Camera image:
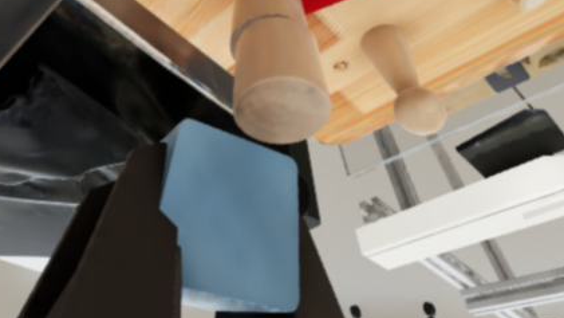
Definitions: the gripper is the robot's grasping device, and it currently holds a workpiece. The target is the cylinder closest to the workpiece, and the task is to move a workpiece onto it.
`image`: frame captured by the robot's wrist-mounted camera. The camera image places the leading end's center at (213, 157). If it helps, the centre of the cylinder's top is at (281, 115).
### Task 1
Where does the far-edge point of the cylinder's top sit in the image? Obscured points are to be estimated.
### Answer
(279, 146)
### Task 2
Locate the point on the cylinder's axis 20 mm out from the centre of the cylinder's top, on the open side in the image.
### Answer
(288, 179)
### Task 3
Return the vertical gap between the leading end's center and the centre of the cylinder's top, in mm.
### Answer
15.6 mm
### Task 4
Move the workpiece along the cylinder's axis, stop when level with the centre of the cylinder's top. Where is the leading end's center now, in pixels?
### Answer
(218, 110)
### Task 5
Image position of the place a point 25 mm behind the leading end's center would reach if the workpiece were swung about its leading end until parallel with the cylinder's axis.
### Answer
(202, 270)
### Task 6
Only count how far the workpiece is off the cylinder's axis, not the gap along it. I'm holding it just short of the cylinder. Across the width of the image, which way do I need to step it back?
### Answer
To the right.
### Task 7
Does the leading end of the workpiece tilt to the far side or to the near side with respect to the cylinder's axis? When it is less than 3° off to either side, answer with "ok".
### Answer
near side
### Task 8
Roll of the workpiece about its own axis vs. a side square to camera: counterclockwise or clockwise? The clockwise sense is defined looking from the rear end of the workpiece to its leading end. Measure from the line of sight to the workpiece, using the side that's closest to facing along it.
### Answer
clockwise
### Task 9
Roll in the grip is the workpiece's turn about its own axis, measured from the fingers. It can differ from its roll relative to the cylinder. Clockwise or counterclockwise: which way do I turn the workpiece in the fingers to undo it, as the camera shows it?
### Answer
clockwise
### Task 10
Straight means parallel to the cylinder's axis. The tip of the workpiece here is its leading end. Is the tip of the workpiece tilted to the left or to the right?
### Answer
The tip is tilted to the right.
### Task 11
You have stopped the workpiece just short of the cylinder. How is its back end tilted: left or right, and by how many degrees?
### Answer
Left, 5°
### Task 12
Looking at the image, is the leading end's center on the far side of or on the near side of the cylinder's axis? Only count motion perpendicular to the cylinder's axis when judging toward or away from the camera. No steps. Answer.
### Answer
near side
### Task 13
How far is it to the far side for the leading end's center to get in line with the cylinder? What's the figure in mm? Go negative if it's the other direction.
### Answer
1.5
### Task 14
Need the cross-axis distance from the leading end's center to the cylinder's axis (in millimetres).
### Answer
18.4 mm
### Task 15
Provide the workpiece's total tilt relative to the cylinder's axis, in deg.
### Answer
13°
